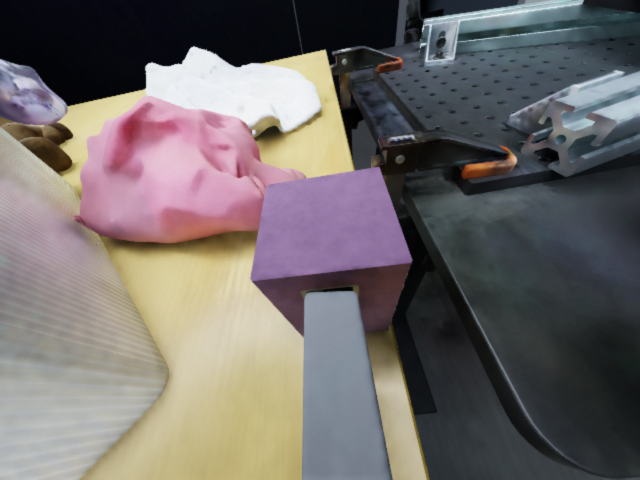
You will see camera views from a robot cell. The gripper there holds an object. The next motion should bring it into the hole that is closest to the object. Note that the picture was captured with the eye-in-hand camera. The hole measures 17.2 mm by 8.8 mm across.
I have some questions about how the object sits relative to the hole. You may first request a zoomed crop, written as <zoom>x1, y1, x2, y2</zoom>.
<zoom>200, 170, 510, 480</zoom>
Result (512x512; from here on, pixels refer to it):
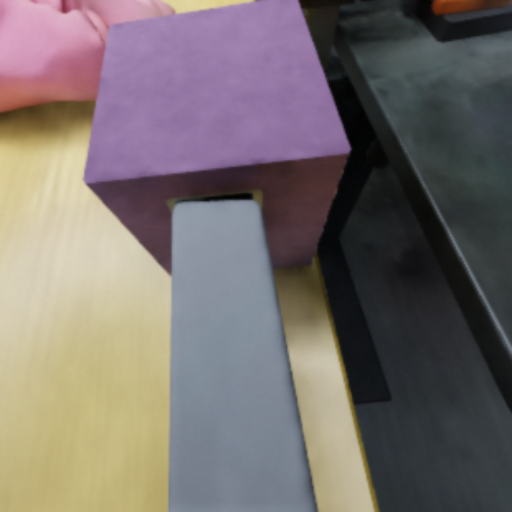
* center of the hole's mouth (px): (215, 204)
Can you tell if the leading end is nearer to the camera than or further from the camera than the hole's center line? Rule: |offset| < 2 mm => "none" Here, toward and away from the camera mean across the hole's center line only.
nearer
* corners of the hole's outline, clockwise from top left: (174, 200), (252, 192), (254, 208), (182, 215)
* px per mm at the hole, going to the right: 4.4
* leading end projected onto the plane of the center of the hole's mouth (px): (213, 181)
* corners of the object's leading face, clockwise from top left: (172, 201), (255, 192), (256, 215), (179, 223)
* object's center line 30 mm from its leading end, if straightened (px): (230, 410)
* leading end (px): (215, 208)
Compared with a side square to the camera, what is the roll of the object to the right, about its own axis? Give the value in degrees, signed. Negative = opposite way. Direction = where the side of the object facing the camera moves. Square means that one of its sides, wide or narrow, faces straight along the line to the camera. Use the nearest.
-3
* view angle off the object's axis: 58°
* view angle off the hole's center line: 67°
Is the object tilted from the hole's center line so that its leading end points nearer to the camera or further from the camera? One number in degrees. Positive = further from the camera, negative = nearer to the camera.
10
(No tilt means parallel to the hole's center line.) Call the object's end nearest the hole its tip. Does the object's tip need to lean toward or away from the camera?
It needs to lean toward the camera.
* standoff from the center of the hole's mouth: 0.0056 m
